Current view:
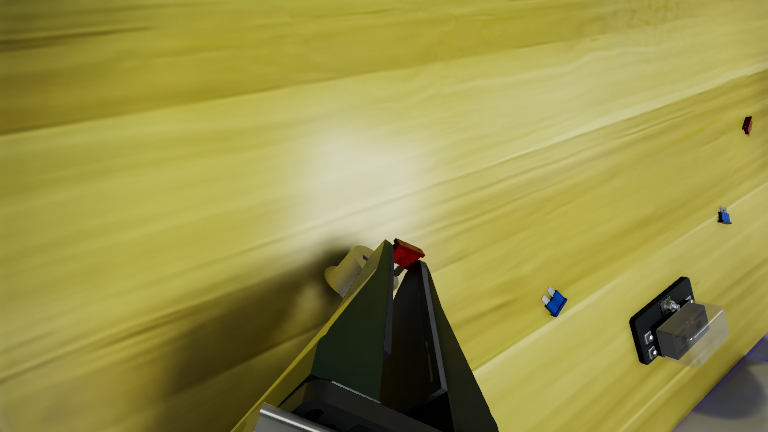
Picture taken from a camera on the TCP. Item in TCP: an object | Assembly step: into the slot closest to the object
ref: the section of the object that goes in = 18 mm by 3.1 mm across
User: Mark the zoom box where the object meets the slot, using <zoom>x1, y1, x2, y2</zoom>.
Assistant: <zoom>350, 230, 450, 330</zoom>
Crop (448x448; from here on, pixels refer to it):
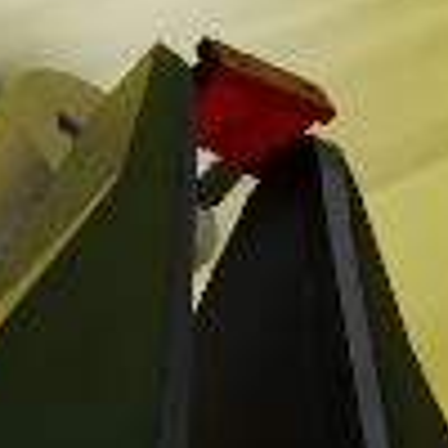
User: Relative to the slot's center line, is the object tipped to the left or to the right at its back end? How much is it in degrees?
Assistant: 1.5° left
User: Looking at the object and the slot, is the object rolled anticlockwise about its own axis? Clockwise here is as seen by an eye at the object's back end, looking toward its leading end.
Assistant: yes
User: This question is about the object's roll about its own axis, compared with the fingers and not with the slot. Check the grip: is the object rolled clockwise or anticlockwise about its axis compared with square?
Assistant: anticlockwise
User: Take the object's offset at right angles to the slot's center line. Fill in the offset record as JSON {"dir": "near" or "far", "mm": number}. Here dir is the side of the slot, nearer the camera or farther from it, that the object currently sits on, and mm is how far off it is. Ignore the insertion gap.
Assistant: {"dir": "near", "mm": 13}
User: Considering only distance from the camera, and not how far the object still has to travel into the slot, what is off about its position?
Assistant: It is too close to the camera
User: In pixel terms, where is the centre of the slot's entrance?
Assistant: (119, 160)
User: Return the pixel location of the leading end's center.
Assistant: (168, 195)
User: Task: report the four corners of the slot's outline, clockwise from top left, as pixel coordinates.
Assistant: (57, 110), (177, 188), (180, 208), (58, 129)
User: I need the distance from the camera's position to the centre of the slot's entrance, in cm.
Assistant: 17.6 cm
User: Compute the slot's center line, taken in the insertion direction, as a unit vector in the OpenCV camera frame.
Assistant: [-0.63, 0.73, 0.25]
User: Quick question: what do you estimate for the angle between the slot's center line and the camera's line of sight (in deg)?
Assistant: 67.6
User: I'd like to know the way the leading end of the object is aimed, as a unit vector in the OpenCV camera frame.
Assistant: [-0.60, 0.75, 0.29]
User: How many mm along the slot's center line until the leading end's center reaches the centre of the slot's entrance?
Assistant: 6 mm
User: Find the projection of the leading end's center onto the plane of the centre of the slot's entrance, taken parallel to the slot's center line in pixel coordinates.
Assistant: (134, 232)
